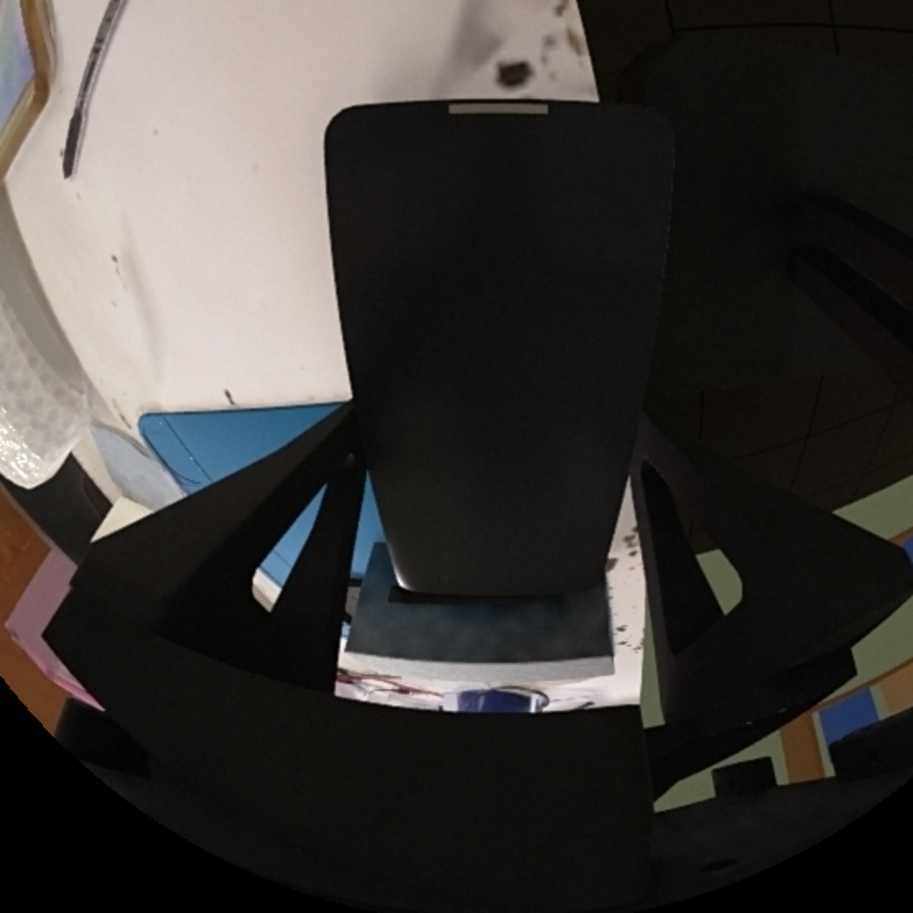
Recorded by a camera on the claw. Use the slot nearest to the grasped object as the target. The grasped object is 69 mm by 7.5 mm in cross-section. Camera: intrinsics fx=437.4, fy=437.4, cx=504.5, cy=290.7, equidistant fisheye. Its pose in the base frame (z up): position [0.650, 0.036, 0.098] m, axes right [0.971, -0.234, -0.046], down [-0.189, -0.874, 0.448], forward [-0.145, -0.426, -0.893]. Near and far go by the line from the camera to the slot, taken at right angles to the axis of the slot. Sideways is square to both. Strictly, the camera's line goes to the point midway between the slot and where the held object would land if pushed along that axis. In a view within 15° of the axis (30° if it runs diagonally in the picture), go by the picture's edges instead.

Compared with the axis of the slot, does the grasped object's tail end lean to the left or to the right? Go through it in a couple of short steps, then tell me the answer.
Leading end at (499, 587)
50 mm back along its center line: (498, 494)
If it were straight, that would be at (453, 512)
The difference has a component of 47.4 px to the right
At about 3.62 px/mm, that's 47.4 / 3.62 = 13.1 mm
Its tail end leans asin(13.1 / 50) = 15° that way, so its leading end points to the left
Answer: right
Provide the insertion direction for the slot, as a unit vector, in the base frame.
[0.00, -1.00, 0.00]
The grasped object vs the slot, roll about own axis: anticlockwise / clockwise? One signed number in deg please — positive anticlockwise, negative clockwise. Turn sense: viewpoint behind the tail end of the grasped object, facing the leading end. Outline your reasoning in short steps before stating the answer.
Across its leading end, its midline runs from (409, 583) to (589, 584)
Matched to the slot, that would run from (410, 579) to (590, 588)
So it's rolled about 4° anticlockwise
Answer: 4
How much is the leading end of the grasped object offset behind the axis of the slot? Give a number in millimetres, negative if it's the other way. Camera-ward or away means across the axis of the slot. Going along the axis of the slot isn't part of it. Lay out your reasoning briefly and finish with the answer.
Leading end at (499, 587), slot at (472, 595)
Gap along the axis ≈ 10.3 mm
Pushed straight in, it lands at (506, 598)
Its miss has a component of 20.1 px toward the viewer
Scale that way ≈ 2.27 px/mm
Offset = 20.1 / 2.27 = 8.9 mm
Answer: -8.9
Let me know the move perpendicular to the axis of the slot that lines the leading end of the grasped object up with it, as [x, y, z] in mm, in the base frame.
[-13.0, 0.0, -1.9]
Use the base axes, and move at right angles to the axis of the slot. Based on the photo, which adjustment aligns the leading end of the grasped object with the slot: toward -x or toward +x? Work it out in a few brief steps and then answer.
Move to the right ≈ -9.8 mm, along [0.83, 0.00, -0.56]
Move away from the viewer ≈ 8.9 mm, along [-0.56, 0.00, -0.83]
x: -9.8 × 0.83 + 8.9 × -0.56 = -13.1 mm
Answer: -x
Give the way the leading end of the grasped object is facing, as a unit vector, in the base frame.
[-0.23, -0.96, 0.12]
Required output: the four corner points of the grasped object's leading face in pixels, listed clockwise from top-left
(410, 575), (588, 576), (590, 592), (407, 591)
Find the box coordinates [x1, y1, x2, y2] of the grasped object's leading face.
[407, 575, 590, 592]
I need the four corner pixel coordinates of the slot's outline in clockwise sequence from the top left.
(391, 585), (565, 579), (566, 599), (387, 602)
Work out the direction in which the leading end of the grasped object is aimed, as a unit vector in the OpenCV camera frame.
[0.00, 0.94, 0.33]
